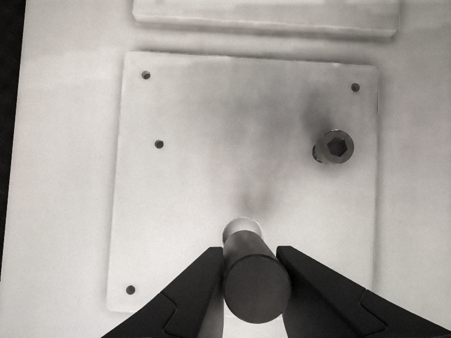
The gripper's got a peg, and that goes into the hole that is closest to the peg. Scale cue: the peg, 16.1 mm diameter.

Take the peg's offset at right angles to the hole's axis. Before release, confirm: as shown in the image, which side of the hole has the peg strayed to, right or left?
Left

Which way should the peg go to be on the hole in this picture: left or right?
right

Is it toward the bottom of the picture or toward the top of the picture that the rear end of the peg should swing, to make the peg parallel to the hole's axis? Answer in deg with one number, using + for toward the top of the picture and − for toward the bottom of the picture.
0

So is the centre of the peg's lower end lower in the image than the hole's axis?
Yes

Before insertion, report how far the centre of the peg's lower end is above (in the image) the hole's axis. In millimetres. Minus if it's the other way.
-3.0

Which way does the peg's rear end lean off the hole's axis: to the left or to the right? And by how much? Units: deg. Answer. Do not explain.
Left, 1°

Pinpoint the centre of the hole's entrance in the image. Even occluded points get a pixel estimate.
[243, 237]

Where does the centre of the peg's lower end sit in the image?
[244, 251]

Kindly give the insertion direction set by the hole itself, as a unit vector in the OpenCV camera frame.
[-0.02, 0.06, 1.00]

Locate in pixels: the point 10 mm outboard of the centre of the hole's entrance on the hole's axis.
[244, 241]

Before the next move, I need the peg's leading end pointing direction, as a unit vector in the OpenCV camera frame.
[-0.01, 0.06, 1.00]

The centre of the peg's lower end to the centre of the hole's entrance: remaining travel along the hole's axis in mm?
Can't tell exactly from nearly end-on: about 15 to 31 mm. A look from the side would settle it.

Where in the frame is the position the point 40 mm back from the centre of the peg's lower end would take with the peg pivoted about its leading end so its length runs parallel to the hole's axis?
[256, 278]

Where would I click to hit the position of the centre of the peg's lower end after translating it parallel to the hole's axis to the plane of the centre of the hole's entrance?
[241, 244]
